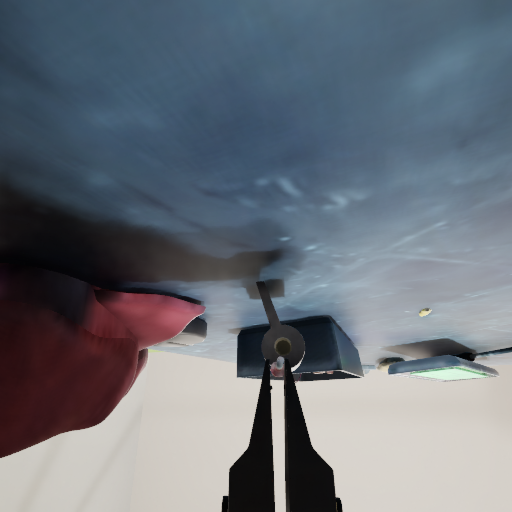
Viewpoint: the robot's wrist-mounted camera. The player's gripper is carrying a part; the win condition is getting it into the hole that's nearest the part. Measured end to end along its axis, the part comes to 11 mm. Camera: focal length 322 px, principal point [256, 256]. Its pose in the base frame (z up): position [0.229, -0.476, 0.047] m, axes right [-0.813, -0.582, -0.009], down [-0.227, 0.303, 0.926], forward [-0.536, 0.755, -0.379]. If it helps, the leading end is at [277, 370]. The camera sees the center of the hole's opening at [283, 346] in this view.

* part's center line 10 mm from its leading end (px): [280, 360]
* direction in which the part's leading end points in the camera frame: [-0.04, 0.64, 0.77]
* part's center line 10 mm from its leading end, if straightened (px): [276, 369]
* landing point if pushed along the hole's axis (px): [278, 371]
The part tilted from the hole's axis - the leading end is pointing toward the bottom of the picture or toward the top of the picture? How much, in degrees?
18° down
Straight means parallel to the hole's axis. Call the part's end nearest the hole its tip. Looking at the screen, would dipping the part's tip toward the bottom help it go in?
No
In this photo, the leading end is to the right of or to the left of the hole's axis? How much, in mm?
2.2 mm left
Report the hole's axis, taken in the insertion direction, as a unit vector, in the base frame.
[-0.66, 0.75, 0.00]
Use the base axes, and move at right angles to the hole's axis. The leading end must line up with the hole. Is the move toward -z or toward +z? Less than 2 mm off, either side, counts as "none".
-z
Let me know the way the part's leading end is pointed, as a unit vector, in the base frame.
[-0.52, 0.80, 0.30]
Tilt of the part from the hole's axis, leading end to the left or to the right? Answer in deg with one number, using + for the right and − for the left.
-8
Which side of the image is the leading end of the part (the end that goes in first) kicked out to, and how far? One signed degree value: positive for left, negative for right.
8°
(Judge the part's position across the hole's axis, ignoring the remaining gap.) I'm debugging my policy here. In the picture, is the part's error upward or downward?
Downward
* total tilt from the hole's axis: 19°
